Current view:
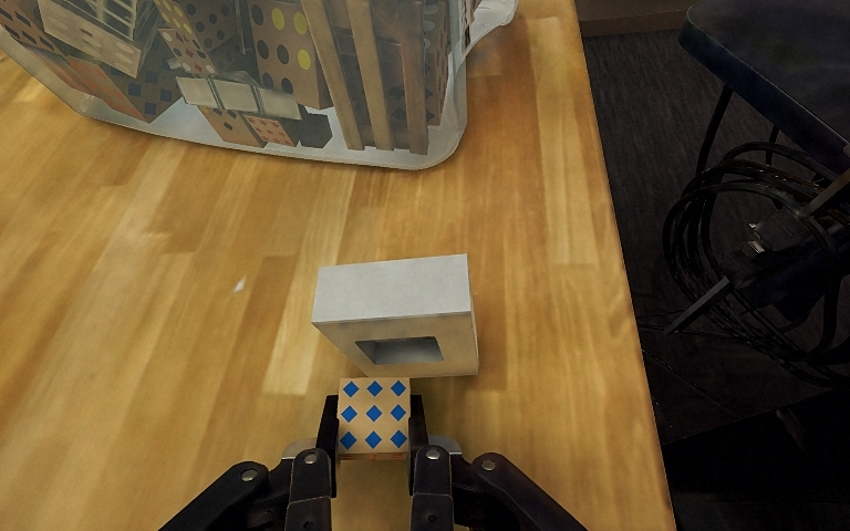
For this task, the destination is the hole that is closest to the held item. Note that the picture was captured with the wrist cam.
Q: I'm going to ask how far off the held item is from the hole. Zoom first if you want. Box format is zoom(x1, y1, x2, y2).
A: zoom(300, 280, 520, 500)
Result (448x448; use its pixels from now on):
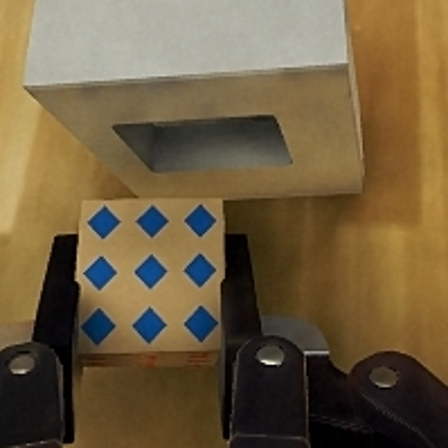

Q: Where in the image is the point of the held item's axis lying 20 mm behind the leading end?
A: (149, 306)

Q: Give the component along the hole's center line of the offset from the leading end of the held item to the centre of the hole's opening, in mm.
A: 10.2

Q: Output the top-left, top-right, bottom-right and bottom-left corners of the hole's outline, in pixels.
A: (108, 125), (274, 114), (294, 165), (152, 173)

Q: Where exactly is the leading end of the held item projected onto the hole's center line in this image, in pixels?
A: (206, 193)

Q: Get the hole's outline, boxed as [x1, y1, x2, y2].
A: [108, 114, 294, 173]

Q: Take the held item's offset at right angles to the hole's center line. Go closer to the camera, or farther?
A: Closer.

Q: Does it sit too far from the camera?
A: Yes.

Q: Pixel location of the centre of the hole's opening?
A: (207, 146)

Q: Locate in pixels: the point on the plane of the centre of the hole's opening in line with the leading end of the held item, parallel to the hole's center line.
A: (157, 167)

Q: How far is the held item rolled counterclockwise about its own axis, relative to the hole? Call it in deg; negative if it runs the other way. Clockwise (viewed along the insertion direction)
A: -14.5

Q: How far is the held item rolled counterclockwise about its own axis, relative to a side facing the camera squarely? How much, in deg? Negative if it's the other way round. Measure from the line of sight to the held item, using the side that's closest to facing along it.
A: 1.3

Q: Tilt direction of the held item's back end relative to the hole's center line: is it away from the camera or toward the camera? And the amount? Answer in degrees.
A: 0.4° away

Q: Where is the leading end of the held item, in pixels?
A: (154, 212)

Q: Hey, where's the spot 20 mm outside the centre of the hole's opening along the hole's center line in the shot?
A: (205, 241)

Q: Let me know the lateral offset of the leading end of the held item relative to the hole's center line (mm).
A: 19.7
